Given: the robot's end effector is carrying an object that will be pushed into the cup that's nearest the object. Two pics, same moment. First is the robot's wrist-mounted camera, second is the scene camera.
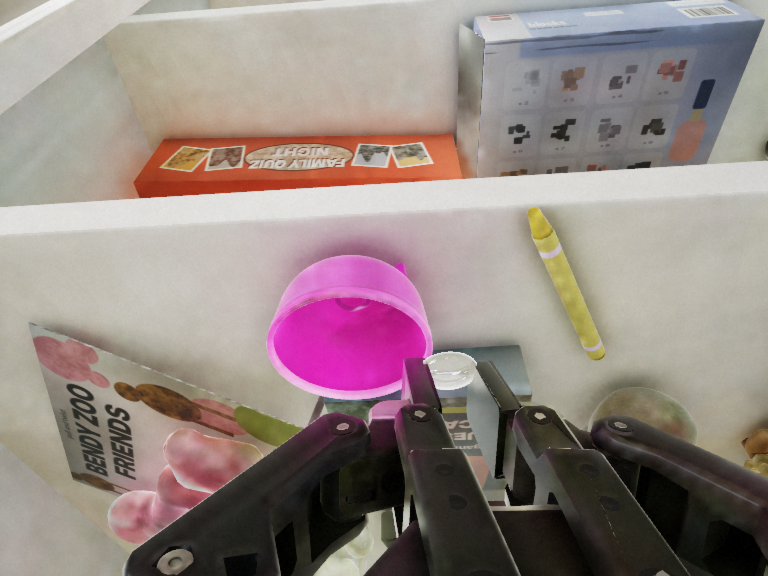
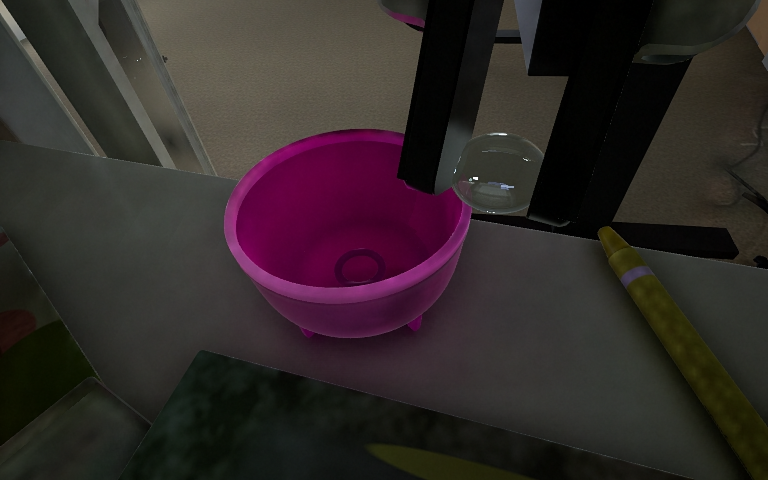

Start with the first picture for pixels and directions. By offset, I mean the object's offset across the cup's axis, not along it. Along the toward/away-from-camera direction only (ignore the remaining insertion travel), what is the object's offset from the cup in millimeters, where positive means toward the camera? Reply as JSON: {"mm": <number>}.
{"mm": 4}
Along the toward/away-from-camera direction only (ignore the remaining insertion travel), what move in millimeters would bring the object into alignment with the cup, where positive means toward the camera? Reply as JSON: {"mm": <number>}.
{"mm": -4}
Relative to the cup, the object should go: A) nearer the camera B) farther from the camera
B
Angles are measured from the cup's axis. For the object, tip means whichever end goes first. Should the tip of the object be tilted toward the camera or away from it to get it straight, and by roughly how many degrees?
Away from the camera, 11°
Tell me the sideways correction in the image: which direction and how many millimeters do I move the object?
Left, 33 mm
